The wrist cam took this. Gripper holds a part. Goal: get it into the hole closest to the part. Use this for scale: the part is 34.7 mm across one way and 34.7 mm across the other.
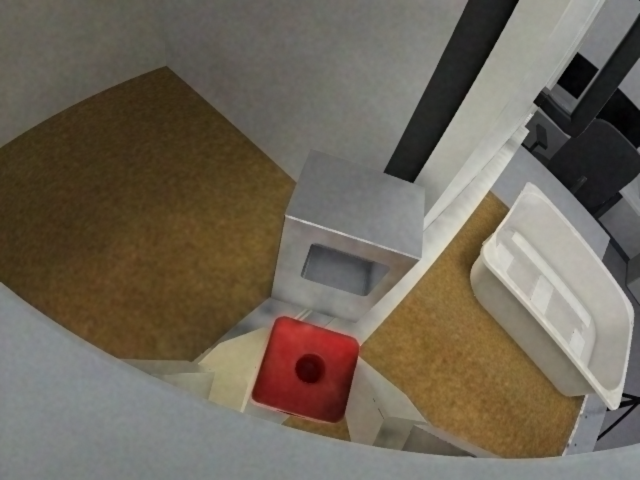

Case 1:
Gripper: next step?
Roll the part 2° anticlockwise, as seen from its back end. Move the part 6.1 mm to the right and 3.7 mm nearer to the camera. Then slide it straight in.
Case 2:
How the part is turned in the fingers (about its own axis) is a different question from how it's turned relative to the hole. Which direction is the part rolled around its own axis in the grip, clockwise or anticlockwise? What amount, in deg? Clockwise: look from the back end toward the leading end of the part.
3° clockwise
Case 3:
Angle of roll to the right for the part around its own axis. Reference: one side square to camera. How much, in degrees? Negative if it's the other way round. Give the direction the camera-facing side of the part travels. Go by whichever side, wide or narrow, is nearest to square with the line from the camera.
8
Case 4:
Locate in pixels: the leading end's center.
[312, 336]
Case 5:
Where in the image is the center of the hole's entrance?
[342, 272]
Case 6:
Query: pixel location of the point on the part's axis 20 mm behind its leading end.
[300, 380]
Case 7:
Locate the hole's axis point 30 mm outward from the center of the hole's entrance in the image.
[327, 333]
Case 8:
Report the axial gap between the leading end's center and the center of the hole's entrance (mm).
31.5
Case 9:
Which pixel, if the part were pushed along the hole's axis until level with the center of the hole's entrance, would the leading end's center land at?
[328, 273]
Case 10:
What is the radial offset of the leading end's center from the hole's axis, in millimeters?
7.1
